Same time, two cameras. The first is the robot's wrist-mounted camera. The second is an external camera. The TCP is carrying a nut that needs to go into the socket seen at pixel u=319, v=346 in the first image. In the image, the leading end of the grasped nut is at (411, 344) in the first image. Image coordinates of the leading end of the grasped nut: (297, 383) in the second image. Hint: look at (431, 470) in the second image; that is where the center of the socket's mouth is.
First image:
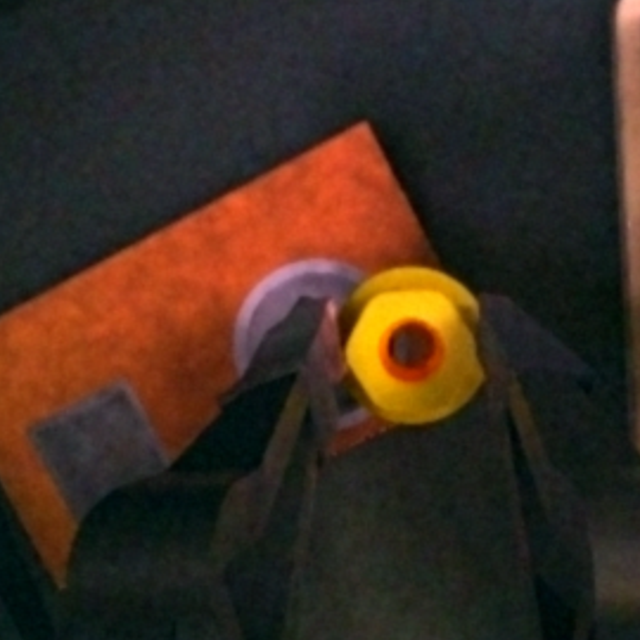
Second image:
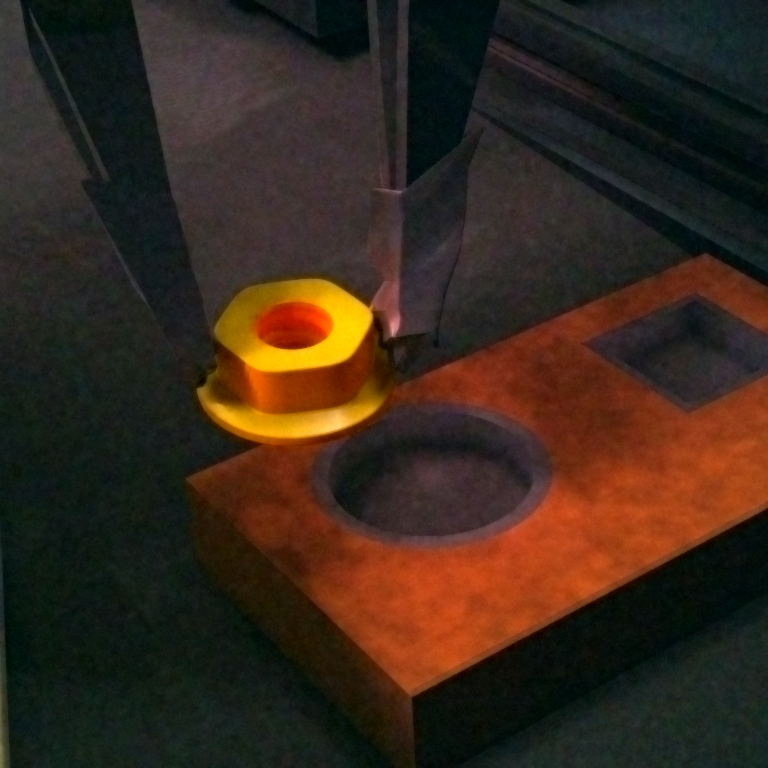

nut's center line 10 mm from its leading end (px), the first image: (410, 348)
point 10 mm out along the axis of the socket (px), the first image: (314, 353)
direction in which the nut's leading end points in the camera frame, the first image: [0.10, -0.01, 1.00]
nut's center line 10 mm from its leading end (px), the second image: (294, 337)
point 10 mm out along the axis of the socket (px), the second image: (429, 427)
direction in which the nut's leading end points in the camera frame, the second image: [0.01, 0.78, 0.63]
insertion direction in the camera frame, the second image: [0.05, 0.83, 0.56]
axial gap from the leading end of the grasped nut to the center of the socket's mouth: 26.6 mm
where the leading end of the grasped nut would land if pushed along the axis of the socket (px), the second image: (308, 504)
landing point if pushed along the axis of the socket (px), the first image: (410, 324)

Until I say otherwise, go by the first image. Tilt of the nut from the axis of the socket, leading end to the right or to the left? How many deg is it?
right, 1°

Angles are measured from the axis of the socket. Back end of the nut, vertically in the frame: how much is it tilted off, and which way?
5°, up

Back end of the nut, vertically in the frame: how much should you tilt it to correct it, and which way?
5°, down

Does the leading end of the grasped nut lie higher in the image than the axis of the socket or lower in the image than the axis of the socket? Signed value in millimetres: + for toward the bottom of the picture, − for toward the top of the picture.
-5.8

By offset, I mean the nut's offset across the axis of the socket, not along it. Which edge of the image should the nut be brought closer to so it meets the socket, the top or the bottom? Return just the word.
bottom

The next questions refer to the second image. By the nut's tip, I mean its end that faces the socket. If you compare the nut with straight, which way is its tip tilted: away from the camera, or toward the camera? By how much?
Away from the camera, 5 degrees
